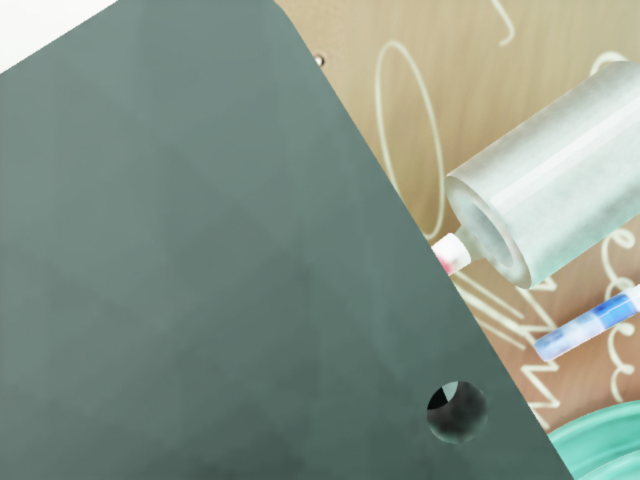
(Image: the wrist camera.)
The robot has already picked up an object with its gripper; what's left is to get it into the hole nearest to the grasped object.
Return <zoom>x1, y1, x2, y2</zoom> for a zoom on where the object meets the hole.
<zoom>420, 150, 560, 290</zoom>
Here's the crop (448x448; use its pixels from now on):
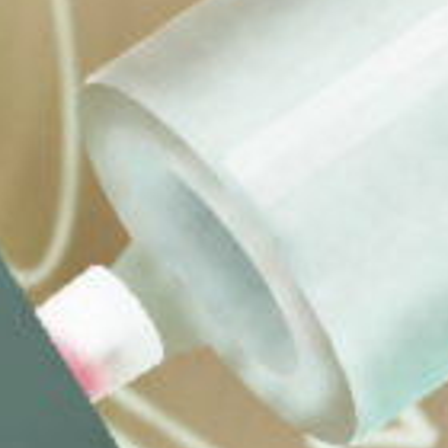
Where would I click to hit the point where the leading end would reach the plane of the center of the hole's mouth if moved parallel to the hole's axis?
(193, 267)
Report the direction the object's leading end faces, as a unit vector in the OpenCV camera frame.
[0.83, -0.55, 0.11]
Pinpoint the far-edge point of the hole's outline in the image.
(183, 283)
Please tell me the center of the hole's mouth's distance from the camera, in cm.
14.4 cm
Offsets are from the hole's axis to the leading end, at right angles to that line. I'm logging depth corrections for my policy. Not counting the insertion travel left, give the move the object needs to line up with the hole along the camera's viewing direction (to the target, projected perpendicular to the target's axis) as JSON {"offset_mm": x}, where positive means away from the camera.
{"offset_mm": -4.3}
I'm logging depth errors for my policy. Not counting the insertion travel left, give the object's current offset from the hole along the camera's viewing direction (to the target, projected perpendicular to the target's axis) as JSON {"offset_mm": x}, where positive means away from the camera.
{"offset_mm": 4.3}
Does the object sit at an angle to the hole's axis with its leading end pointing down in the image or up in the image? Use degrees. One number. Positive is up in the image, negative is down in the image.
0
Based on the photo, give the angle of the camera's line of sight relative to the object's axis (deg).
74 degrees
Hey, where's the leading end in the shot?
(126, 314)
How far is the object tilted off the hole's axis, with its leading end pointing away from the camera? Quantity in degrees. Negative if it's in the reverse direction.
4
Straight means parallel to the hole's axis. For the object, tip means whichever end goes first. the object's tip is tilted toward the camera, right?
no
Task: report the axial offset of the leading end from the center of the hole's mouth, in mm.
5.9 mm
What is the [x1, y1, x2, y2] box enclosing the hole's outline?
[126, 153, 298, 376]
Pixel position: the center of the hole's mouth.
(209, 265)
